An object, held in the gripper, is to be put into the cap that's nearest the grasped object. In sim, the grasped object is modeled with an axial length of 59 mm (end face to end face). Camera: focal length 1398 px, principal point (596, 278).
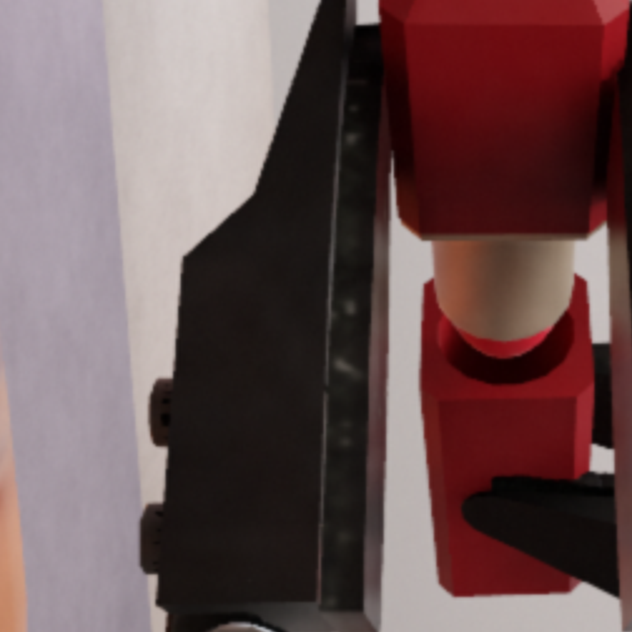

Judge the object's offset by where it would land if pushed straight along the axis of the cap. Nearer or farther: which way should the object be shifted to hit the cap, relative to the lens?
Farther
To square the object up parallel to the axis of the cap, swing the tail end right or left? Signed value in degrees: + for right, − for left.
-1
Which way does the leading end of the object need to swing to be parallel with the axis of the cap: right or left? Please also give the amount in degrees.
1 deg right
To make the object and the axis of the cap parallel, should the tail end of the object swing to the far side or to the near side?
far side
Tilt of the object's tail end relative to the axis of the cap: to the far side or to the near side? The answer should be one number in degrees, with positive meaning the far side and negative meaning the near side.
-5
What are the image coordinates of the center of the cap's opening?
(506, 331)
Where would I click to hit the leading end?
(503, 334)
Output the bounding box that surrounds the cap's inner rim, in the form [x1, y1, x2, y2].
[437, 282, 574, 385]
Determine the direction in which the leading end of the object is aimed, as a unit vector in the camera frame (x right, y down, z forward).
[-0.05, 0.62, 0.79]
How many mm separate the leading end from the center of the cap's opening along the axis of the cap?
3.7 mm
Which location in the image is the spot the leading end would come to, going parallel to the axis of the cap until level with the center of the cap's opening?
(504, 354)
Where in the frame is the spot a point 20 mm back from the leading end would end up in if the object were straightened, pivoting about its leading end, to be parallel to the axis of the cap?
(500, 212)
